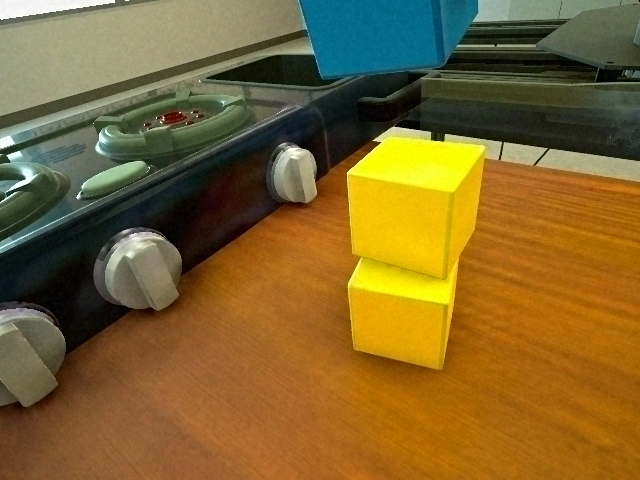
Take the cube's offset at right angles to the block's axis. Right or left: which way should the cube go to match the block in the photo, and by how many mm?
Right, 4.6 mm
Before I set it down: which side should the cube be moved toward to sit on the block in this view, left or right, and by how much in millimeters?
Right, 4.6 millimeters
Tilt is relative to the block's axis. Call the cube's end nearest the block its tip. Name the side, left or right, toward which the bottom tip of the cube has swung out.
right
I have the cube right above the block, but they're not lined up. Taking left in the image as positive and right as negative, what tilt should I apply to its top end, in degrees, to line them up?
-9°
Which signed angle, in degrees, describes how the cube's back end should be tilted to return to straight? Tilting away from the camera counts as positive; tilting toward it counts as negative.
+9°
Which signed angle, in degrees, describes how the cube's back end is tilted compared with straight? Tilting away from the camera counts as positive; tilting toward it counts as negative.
-9°
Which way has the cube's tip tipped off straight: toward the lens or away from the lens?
Away from the lens, by 9°.
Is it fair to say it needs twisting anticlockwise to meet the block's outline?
No
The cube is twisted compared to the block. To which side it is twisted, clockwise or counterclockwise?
Counterclockwise
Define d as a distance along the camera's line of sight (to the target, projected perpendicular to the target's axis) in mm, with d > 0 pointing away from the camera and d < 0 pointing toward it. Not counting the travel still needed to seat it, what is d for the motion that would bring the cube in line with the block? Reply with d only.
1.9
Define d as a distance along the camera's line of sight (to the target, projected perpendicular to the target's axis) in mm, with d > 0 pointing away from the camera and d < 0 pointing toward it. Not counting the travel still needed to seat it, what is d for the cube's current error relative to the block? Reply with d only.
-1.9
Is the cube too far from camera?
No
